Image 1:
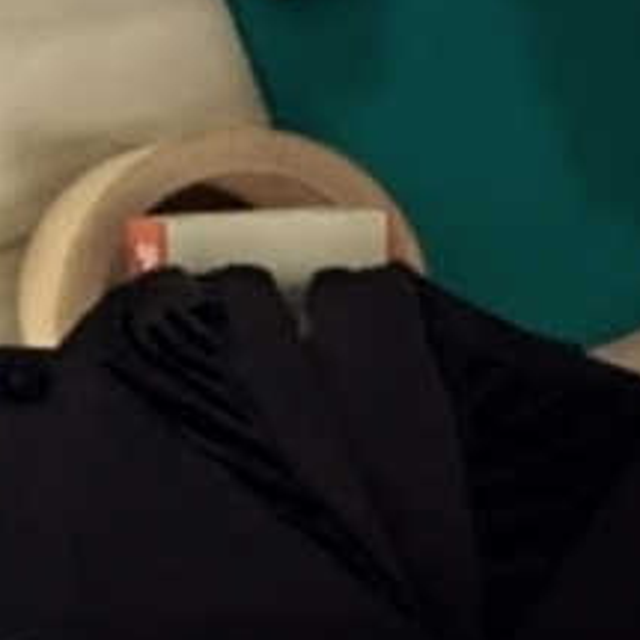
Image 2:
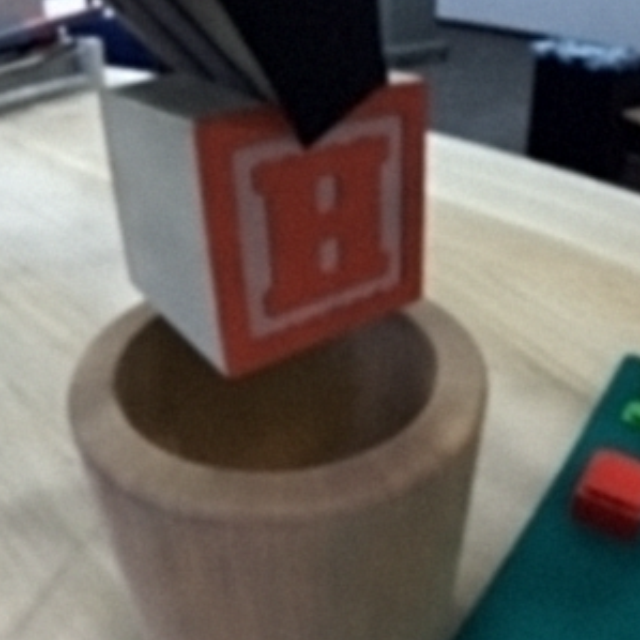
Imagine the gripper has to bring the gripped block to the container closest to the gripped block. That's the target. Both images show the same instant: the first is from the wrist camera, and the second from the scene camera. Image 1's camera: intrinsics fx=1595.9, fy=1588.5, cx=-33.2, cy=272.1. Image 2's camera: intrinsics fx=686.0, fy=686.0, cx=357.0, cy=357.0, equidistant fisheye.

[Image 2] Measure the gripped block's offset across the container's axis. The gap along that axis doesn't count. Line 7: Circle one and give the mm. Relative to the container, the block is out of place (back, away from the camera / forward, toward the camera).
Back, away from the camera, 4.2 mm

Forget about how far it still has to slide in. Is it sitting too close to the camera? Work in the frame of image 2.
No

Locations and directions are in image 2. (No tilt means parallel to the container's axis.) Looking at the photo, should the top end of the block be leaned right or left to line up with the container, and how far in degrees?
Right, 2°

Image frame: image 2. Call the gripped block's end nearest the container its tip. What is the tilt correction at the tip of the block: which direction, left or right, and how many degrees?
Left, 2°

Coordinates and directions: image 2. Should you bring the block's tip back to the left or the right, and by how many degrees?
The left, 2°
